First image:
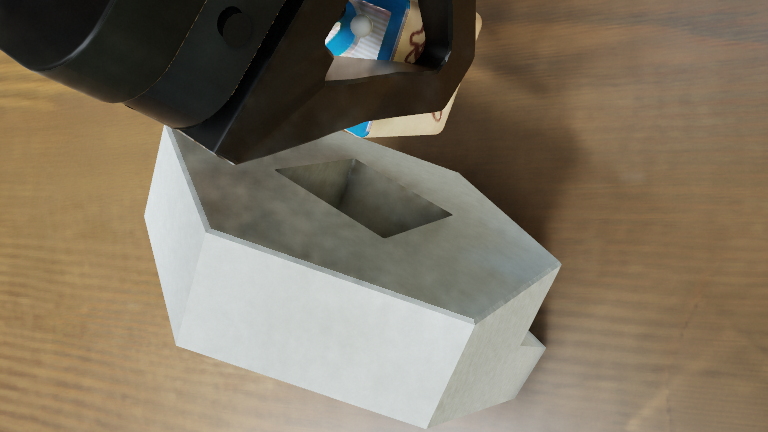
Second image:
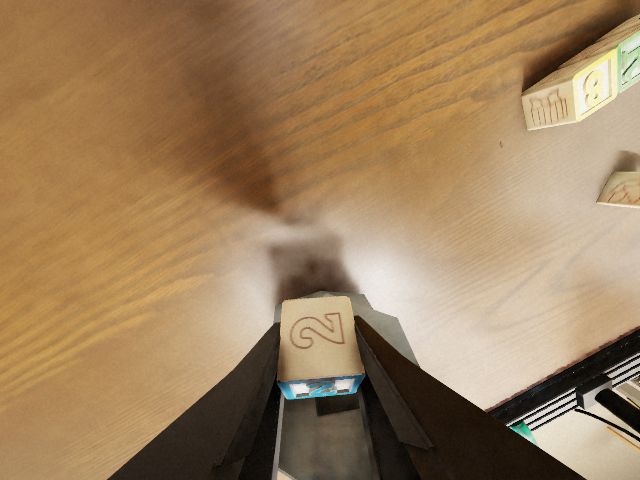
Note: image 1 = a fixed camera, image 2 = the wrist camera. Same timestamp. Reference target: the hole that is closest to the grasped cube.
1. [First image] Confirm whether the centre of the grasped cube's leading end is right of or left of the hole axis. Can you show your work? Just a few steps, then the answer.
Leading end at [357, 113], hole at [367, 193]
Gap along the axis ≈ 14.4 mm
Pushed straight in, it lands at [338, 168]
Its miss has a component of 35.4 px left
Scale that way ≈ 4.24 px/mm
Offset = 35.4 / 4.24 = 8.3 mm
Answer: left
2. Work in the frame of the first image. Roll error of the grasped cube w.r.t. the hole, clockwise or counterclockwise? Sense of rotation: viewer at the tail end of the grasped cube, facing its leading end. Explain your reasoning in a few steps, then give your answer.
Across its leading end, its midline runs from [313, 89] to [404, 139]
Matched to the hole, that would run from [310, 89] to [407, 139]
So it's rolled about 4° clockwise
Answer: clockwise
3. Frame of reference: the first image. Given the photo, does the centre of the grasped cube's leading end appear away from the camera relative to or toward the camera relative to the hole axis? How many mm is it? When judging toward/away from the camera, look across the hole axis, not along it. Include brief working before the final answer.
The first image: leading end at [357, 113], hole at [367, 193]
The second image: leading end at [319, 358], hole at [342, 372]
Let g be the gap along the axis, d the offset away from the first image's camera, and s the offset to the right in the first image
s ≈ -8.4 mm
In the first image it looks 16.7 mm out along the axis: 0.94 g + 0.35 d + 0.01 s = 16.7
In the second image it looks -12.3 mm across the axis (right is positive): -0.88 d + 0.47 s = -12.3
Solving: g = 14.3 mm, d = 9.5 mm
Answer: away, 9.5 mm
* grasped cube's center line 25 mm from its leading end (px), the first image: [390, 7]
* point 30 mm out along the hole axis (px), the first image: [412, 68]
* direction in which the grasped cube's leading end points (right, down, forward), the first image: [-0.31, 0.87, 0.37]
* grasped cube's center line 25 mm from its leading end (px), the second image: [318, 337]
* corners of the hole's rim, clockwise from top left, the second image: [309, 345], [362, 337], [382, 404], [317, 416]
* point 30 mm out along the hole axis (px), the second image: [348, 351]
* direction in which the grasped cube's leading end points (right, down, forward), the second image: [0.00, 0.74, 0.68]
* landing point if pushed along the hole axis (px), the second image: [318, 367]
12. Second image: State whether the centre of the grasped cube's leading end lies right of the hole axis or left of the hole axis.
left
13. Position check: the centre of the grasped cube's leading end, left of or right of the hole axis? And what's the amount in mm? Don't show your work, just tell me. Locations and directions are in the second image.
left, 12.6 mm
